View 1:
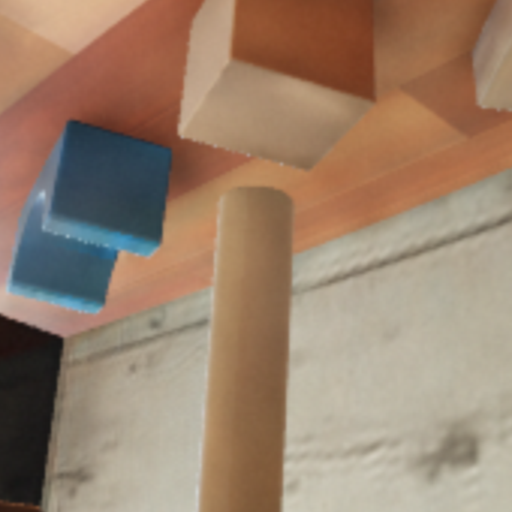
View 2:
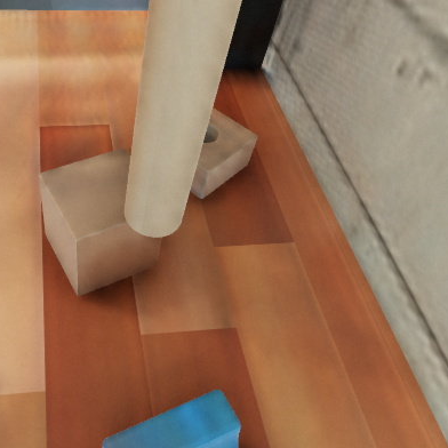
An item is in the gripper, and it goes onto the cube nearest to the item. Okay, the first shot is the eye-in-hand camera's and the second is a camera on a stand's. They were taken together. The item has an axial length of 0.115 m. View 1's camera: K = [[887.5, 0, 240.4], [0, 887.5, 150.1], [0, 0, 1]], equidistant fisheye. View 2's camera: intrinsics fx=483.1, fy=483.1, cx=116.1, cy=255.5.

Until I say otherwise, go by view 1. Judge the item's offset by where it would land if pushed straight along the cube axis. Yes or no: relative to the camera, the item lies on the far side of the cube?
Yes
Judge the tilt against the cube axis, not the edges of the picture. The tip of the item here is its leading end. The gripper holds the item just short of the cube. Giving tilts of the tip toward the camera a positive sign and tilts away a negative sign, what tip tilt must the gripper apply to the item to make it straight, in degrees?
-2°
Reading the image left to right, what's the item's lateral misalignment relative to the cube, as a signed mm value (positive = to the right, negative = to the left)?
-2.2 mm
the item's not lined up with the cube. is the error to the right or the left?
to the left
